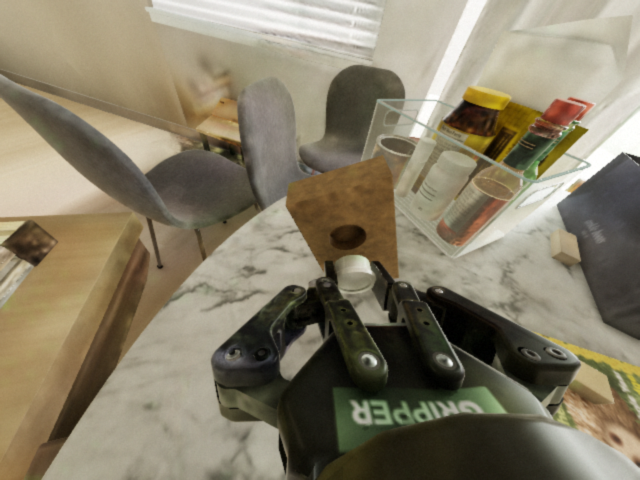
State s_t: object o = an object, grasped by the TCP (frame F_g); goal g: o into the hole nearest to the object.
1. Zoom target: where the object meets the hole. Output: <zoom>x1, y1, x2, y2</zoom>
<zoom>290, 210, 390, 310</zoom>
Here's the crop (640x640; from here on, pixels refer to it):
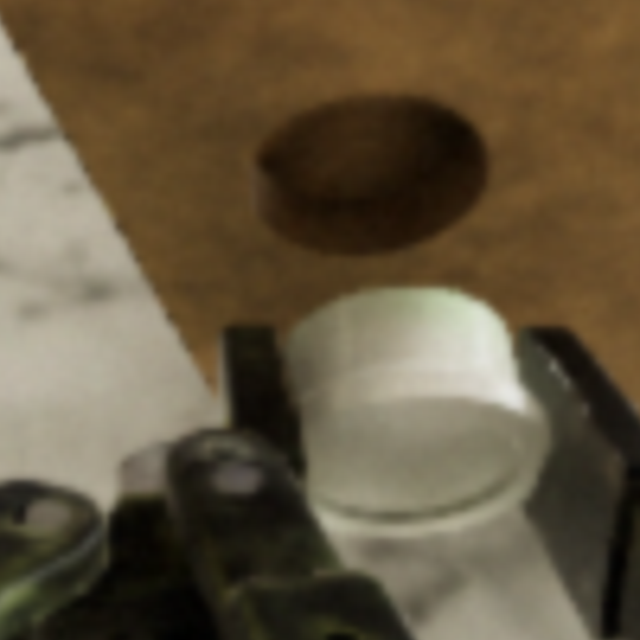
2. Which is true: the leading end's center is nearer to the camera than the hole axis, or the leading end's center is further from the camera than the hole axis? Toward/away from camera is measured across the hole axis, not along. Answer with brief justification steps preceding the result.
Leading end at [393, 353], hole at [367, 180]
Gap along the axis ≈ 17.1 mm
Pushed straight in, it lands at [378, 249]
Its miss has a component of 69.5 px further from the camera
Scale that way ≈ 4.88 px/mm
Offset = 69.5 / 4.88 = 14.2 mm
Final answer: further
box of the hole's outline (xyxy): [247, 94, 489, 255]
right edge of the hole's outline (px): [489, 162]
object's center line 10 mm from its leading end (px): [403, 422]
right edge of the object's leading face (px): [508, 339]
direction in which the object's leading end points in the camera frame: [-0.02, -0.76, 0.65]
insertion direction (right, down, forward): [-0.02, -0.75, 0.67]
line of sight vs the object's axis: 57°
